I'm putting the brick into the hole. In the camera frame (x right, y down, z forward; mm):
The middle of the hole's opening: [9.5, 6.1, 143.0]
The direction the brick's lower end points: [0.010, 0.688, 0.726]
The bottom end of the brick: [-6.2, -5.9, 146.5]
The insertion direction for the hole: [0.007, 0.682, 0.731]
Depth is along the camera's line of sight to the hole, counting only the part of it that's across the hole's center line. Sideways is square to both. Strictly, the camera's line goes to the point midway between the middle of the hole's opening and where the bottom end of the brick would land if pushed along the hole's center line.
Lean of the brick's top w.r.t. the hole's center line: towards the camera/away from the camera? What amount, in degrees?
away, 0.4°
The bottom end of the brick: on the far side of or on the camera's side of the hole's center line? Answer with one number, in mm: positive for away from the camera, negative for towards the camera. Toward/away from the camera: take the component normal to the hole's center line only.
11.0
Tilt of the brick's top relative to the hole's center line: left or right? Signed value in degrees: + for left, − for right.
0.2
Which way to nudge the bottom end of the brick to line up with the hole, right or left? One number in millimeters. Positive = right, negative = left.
15.8
